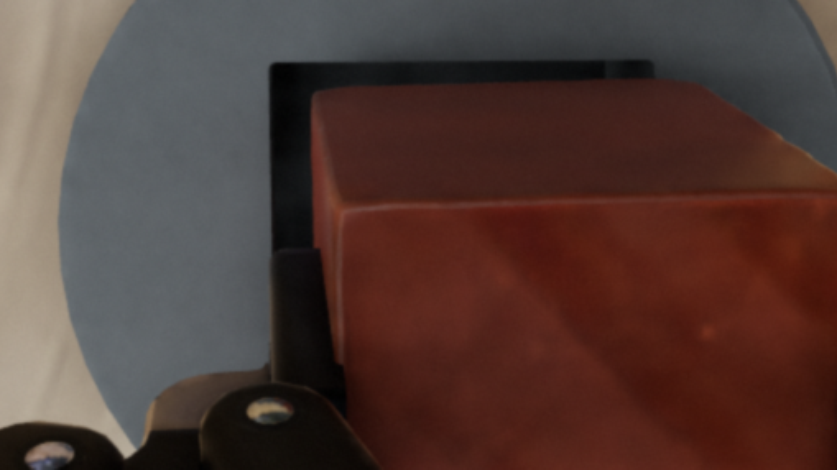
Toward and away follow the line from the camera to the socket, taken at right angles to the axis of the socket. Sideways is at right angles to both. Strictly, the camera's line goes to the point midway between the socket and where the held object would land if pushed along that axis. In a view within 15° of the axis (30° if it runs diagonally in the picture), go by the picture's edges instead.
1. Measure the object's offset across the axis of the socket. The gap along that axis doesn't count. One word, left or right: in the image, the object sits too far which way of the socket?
right
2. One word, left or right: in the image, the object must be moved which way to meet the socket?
left
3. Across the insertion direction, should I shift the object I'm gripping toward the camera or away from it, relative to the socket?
I should shift it toward the camera.
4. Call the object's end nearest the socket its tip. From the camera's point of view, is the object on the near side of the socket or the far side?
The far side.
